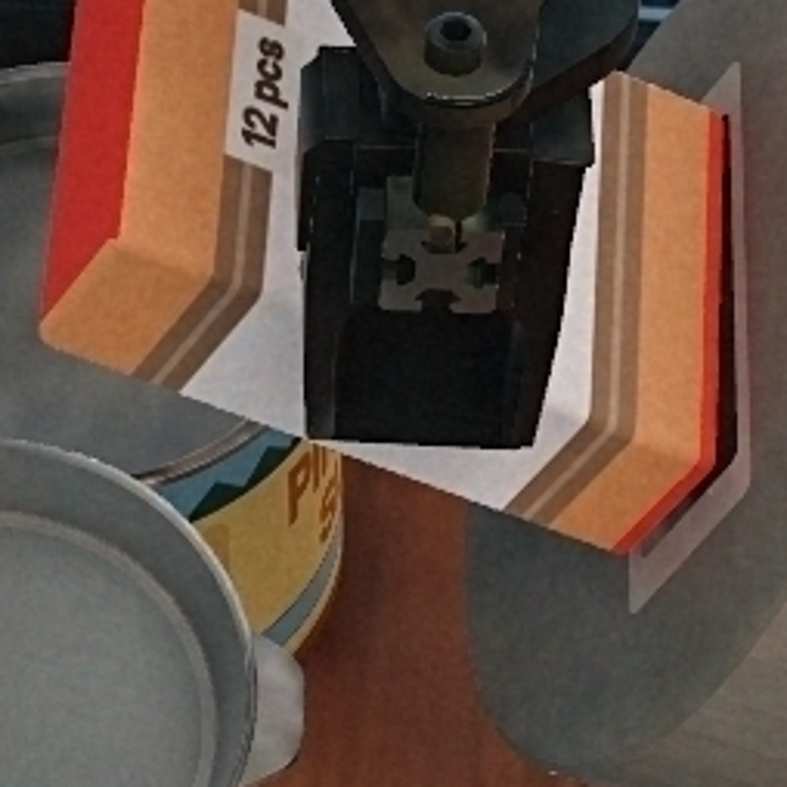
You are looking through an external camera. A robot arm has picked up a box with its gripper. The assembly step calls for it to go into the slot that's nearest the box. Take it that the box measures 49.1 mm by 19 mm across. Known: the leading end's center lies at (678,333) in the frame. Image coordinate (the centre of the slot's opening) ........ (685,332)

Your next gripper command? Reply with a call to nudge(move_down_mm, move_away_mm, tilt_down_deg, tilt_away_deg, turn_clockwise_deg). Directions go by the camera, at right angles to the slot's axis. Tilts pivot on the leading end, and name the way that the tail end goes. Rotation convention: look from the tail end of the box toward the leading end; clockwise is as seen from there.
nudge(-0.4, -0.2, 0, 0, -4)
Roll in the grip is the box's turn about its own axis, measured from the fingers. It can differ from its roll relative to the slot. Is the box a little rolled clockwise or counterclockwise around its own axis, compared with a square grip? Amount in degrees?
Clockwise, 9°
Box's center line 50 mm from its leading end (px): (273,177)
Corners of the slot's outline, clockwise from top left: (729,109), (738,464), (640,561), (637,210)
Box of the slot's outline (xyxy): [637, 109, 738, 561]
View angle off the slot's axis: 66°
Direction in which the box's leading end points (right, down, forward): [0.87, 0.32, 0.38]
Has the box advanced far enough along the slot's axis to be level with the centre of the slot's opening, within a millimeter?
Yes
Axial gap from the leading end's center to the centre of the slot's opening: 0.7 mm
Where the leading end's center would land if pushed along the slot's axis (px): (683,335)
